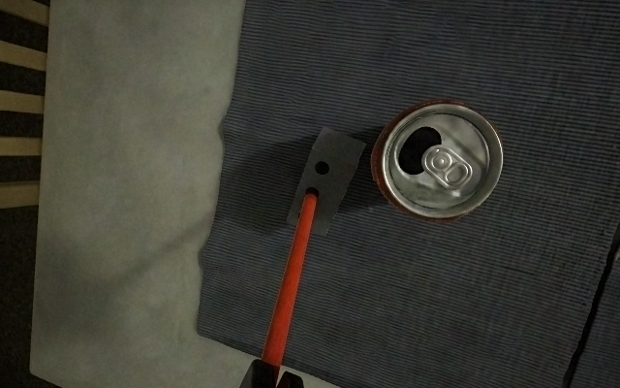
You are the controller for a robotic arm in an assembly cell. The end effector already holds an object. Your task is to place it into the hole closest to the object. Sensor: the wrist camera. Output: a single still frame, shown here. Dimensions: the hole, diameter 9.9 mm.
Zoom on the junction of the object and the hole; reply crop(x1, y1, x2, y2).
crop(280, 150, 380, 250)
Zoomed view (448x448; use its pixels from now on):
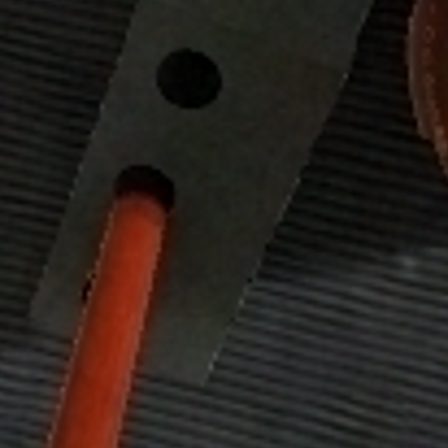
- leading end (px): x=139, y=212
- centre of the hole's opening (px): x=144, y=192
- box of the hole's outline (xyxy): [113, 164, 175, 218]
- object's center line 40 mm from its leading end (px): x=94, y=395
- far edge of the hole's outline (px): x=134, y=215
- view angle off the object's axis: 37 degrees
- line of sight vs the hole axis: 35 degrees
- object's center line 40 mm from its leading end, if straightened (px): x=69, y=381
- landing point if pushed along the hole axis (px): x=153, y=179

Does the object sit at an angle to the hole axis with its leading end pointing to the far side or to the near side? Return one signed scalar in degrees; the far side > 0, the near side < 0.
-1

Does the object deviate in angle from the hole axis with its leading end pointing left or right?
left

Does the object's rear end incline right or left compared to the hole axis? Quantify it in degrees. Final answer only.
right, 5 degrees

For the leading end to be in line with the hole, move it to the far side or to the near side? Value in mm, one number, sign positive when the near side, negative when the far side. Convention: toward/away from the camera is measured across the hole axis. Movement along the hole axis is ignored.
-3

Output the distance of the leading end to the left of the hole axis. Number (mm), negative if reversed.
0
